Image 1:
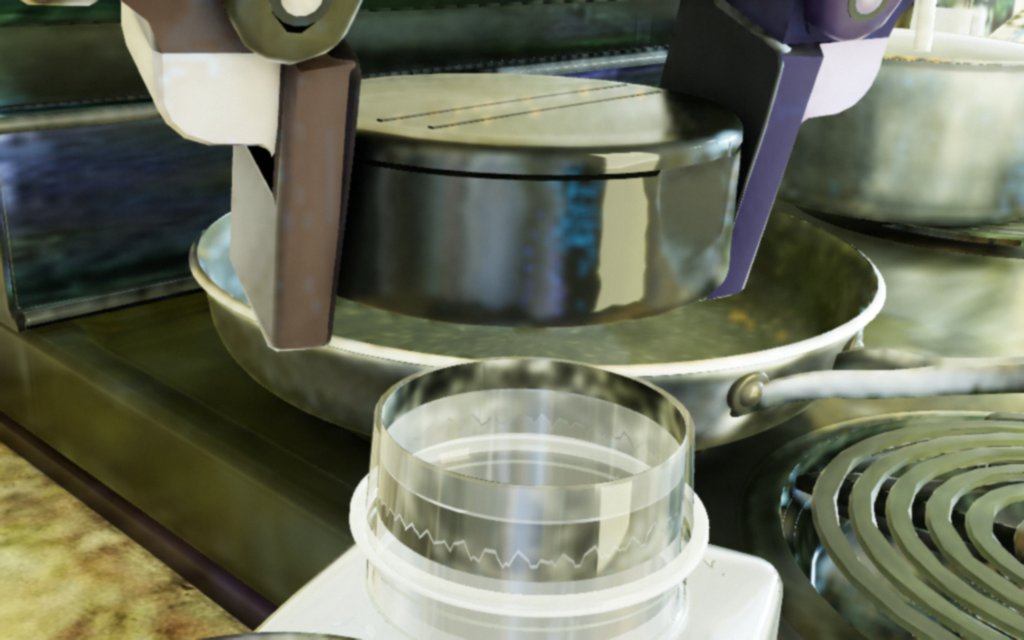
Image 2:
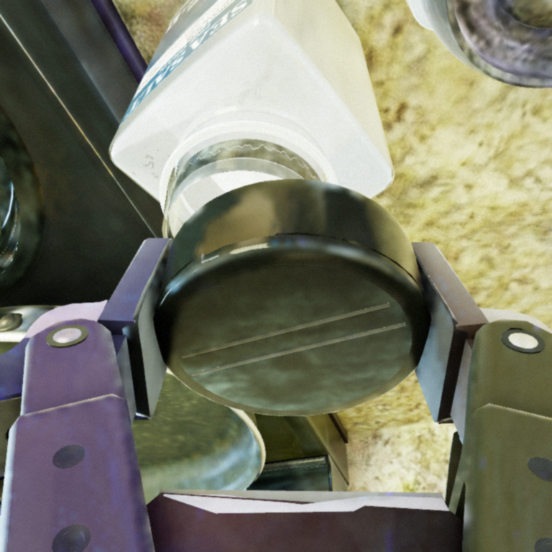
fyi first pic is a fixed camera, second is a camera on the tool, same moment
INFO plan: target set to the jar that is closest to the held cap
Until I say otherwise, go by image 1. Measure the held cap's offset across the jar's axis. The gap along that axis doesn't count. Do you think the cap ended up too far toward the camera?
Yes

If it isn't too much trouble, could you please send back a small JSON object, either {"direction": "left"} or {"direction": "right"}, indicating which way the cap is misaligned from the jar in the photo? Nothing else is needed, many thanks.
{"direction": "left"}
